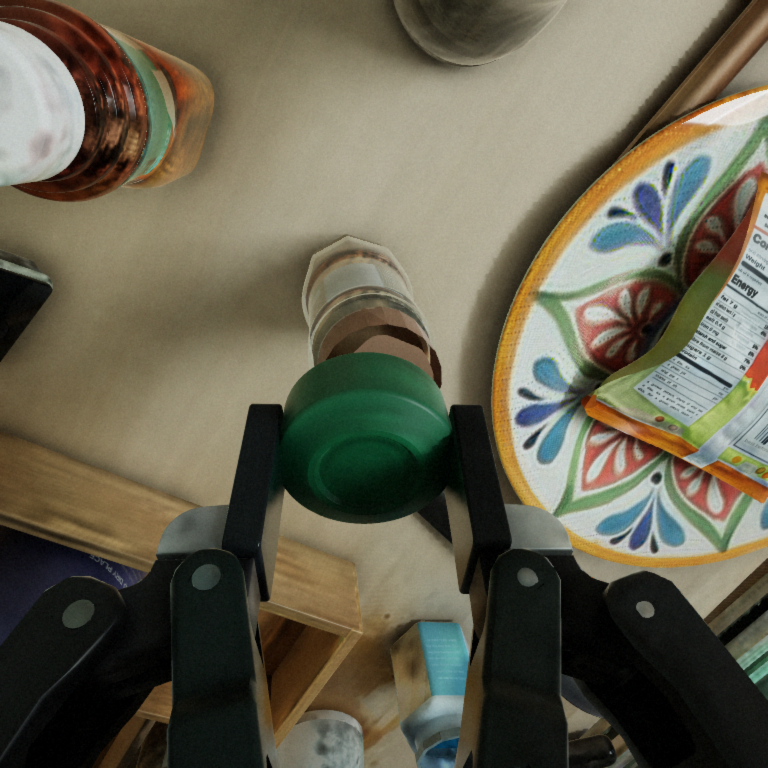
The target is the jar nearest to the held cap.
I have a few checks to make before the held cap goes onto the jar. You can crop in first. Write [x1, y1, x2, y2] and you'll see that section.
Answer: [190, 280, 470, 560]
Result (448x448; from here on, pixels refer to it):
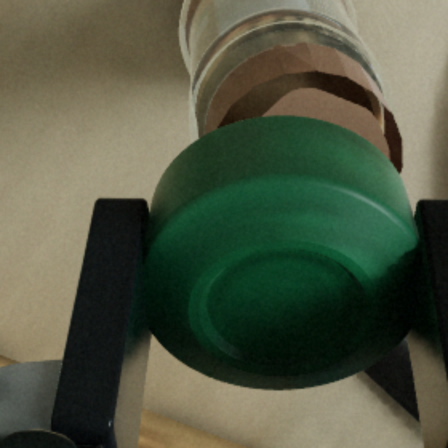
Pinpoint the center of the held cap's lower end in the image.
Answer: (280, 223)
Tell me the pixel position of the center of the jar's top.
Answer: (308, 168)
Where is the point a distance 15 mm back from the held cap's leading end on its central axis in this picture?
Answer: (282, 290)
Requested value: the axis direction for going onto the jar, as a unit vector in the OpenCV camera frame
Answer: [-0.12, -0.43, 0.90]
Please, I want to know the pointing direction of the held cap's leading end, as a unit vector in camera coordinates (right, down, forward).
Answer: [-0.05, -0.59, 0.81]
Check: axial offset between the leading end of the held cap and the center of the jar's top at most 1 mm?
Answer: No
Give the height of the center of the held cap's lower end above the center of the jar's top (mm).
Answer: 23.1 mm
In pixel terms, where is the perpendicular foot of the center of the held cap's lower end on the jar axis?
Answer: (326, 231)
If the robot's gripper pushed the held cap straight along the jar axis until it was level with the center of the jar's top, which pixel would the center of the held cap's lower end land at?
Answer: (268, 160)
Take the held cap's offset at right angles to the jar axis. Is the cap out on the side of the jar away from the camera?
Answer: No
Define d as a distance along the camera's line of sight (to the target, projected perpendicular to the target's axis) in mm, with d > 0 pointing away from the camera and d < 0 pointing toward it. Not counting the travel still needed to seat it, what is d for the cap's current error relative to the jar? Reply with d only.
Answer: -3.3
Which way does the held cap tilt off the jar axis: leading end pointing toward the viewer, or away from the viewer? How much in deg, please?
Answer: Toward, 10°
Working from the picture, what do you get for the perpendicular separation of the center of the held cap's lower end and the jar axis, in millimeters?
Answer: 7.5 mm
